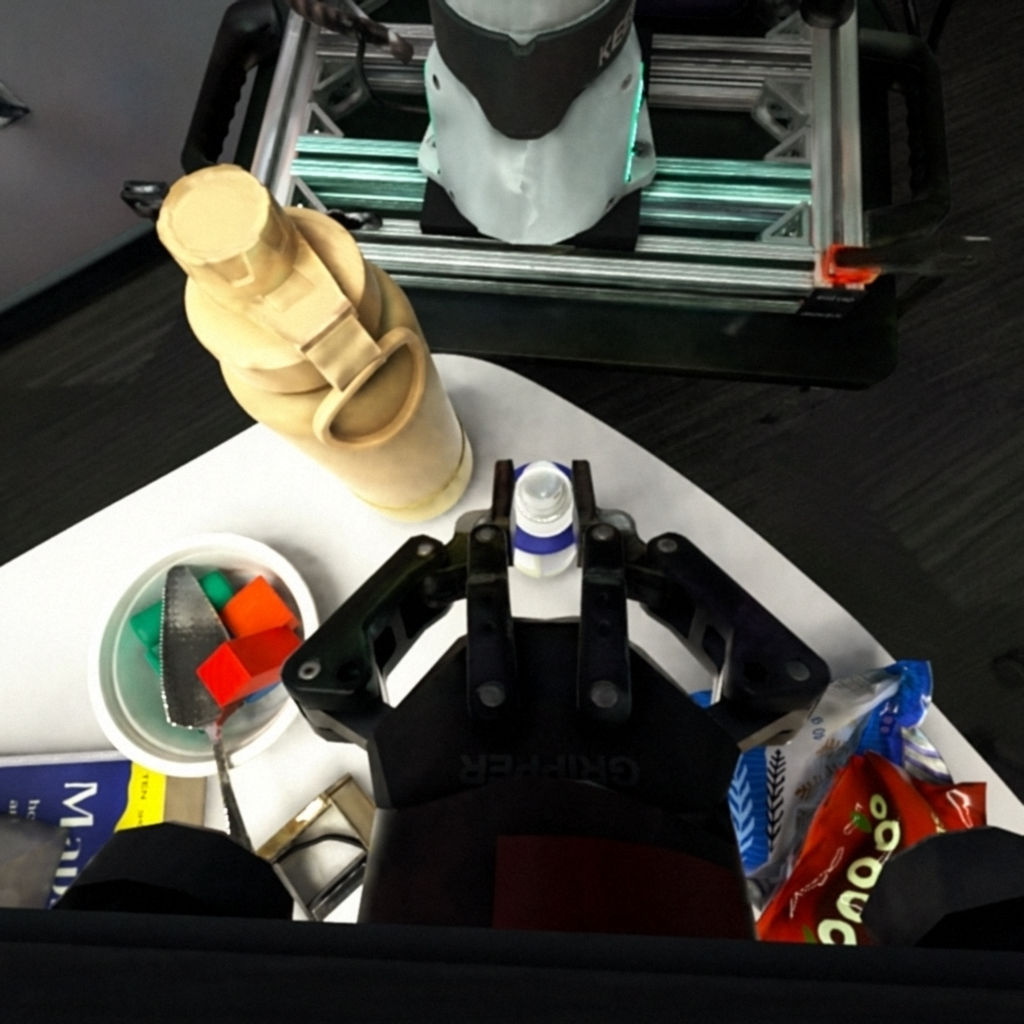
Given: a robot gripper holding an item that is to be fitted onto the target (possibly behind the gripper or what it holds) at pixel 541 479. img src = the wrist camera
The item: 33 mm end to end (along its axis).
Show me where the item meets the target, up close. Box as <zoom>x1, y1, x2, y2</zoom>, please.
<zoom>480, 440, 620, 580</zoom>
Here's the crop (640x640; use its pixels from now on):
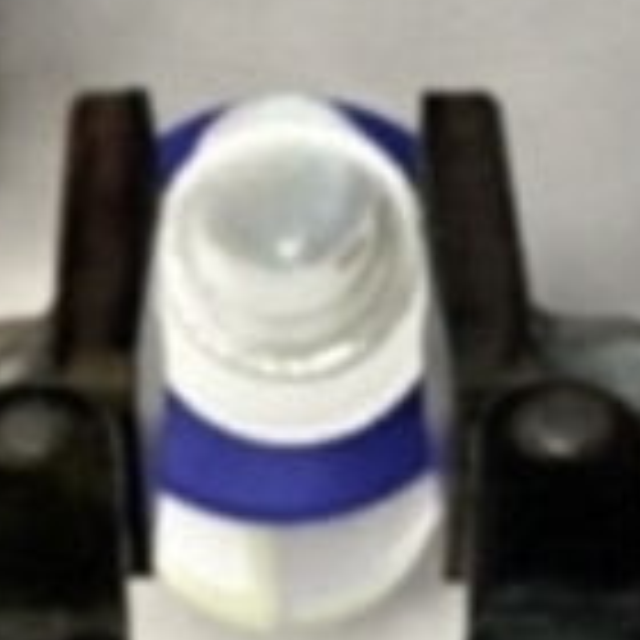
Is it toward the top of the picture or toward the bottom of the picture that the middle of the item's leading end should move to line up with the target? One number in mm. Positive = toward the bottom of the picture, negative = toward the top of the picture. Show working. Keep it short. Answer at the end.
Lower end at [290, 291], target at [283, 180]
Gap along the axis ≈ 4.2 mm
Pushed straight on, it lands at [289, 301]
Its miss has a component of 121.1 px toward the bottom of the picture
Scale that way ≈ 10.46 px/mm
Offset = 121.1 / 10.46 = 11.6 mm
Answer: -11.6
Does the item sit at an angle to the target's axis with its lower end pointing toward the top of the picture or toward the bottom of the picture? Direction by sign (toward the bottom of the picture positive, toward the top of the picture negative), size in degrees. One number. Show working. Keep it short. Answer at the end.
Lower end at [290, 291]
30 mm back along its center line: [289, 252]
If it were straight, that would be at [292, 204]
The difference has a component of 47.7 px toward the bottom of the picture
At about 12.37 px/mm, that's 47.7 / 12.37 = 3.9 mm
Its rear end leans asin(3.9 / 30) = 7° that way, so its lower end points toward the top of the picture
Answer: -7
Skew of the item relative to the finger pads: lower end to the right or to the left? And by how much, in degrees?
0°
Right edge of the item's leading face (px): [442, 289]
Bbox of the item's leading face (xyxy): [139, 141, 442, 442]
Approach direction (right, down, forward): [0.05, 0.21, 0.98]
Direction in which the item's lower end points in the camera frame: [0.06, 0.09, 0.99]
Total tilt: 7°
